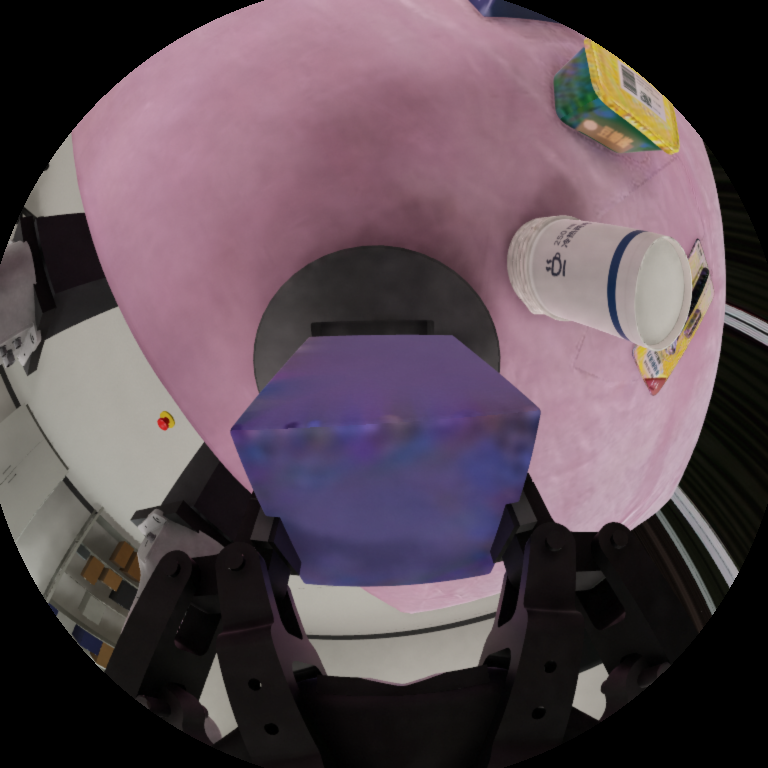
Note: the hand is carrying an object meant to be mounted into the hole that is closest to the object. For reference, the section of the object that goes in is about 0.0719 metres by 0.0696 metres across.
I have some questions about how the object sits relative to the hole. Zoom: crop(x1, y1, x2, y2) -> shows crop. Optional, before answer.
crop(190, 240, 590, 640)
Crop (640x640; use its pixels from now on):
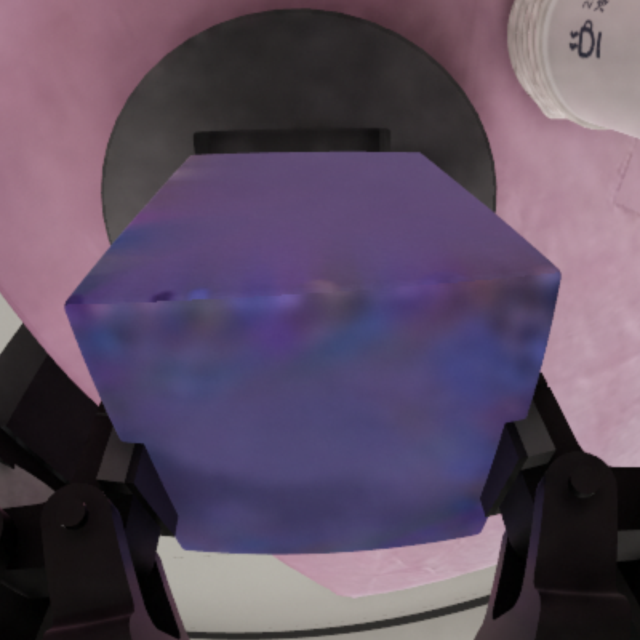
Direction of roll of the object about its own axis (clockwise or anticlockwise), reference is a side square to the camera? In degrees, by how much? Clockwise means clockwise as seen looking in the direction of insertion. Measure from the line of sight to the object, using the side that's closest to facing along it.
1° clockwise
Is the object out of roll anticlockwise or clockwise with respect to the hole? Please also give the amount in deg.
0°
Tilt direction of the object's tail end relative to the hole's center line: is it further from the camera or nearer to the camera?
nearer
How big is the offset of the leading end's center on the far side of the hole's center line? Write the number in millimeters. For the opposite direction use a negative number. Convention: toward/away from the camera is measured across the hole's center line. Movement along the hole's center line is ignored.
-3.2
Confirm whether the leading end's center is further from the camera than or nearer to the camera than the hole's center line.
nearer
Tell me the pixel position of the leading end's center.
(311,266)
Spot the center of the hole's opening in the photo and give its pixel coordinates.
(297,225)
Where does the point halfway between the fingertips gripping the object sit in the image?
(319,366)
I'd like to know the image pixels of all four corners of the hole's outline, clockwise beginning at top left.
(192,132), (397,128), (384,303), (215,305)
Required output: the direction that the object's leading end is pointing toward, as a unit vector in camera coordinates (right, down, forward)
[-0.02, -0.37, 0.93]
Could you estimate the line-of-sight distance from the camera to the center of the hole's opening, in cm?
16.8 cm
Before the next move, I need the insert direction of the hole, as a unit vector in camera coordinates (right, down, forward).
[-0.01, -0.46, 0.89]
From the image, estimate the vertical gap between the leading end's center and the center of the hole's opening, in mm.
34.5
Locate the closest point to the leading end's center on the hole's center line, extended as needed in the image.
(295,275)
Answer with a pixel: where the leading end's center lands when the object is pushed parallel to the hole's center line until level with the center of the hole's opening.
(310,217)
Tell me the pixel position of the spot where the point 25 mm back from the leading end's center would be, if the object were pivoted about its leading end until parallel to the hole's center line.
(312,317)
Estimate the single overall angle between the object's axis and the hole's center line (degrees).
5
